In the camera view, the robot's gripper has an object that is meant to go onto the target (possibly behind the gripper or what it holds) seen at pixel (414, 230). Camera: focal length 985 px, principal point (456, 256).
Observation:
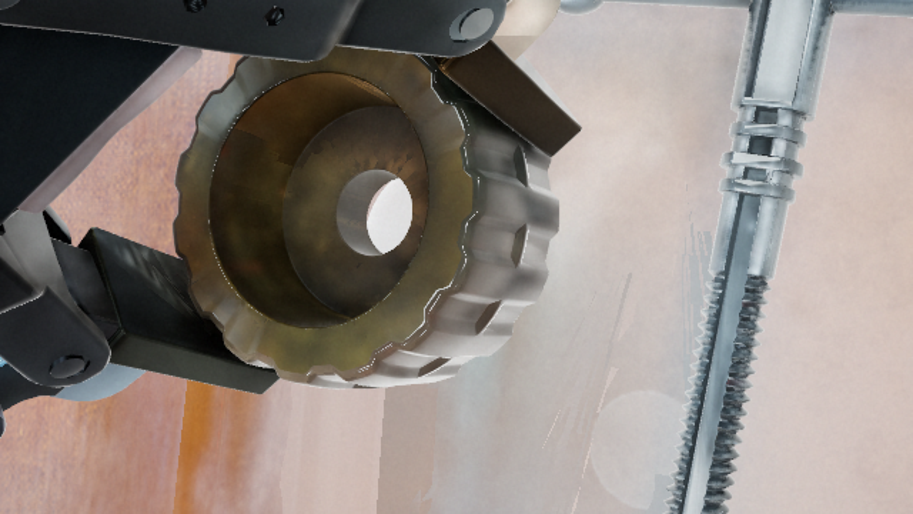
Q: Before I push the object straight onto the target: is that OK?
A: No. Tilt the object's back end 4° toward the top of the picture, pivoting on its leading end. Move the object 1 mm toward the bottom of the picture and 2 mm away from the viewer. Then guide it straight on.

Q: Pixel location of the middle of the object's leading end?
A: (404, 219)

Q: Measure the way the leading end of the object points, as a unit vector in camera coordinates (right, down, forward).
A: [0.41, 0.06, 0.91]

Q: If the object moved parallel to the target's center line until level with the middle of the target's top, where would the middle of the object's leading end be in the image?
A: (425, 226)

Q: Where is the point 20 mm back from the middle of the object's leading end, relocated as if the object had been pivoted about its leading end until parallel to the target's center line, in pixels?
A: (351, 199)
